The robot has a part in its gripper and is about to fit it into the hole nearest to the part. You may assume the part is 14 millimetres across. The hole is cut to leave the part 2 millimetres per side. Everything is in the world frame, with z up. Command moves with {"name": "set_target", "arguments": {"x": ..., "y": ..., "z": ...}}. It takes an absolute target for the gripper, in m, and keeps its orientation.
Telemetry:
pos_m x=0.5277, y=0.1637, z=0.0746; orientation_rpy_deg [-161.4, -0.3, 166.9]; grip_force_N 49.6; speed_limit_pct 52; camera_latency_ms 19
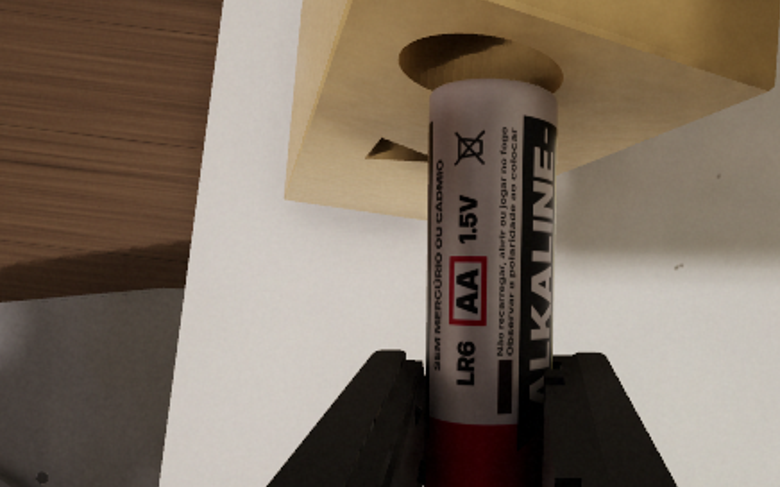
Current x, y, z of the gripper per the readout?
x=0.5277, y=0.1637, z=0.0746
